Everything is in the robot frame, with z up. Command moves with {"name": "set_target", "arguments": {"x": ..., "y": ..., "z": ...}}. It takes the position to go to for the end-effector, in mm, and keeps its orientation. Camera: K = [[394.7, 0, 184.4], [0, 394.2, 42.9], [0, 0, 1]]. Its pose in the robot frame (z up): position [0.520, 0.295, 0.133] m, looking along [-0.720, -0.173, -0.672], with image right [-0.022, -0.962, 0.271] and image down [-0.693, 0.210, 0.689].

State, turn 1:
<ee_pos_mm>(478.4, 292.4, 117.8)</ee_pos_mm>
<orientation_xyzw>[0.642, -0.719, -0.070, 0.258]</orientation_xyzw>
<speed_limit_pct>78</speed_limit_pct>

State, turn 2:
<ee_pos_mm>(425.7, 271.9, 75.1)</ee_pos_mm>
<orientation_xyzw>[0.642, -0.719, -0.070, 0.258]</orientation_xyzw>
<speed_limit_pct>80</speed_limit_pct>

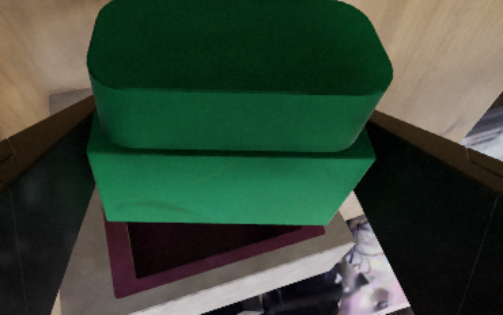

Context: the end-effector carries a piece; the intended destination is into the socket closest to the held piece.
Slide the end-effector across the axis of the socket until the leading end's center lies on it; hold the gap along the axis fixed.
{"name": "set_target", "arguments": {"x": 425.5, "y": 268.6, "z": 68.8}}
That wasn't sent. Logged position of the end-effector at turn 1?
(478.4, 292.4, 117.8)
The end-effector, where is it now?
(425.7, 271.9, 75.1)
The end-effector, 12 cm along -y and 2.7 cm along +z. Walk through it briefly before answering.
Now at (425.7, 271.9, 75.1)
Move by (0.0, -120.0, 27.0)
x: 425.7 + 0.0 = 425.7
y: 271.9 - 120.0 = 151.9
z: 75.1 + 27.0 = 102.1
Final answer: {"name": "set_target", "arguments": {"x": 425.7, "y": 151.9, "z": 102.1}}
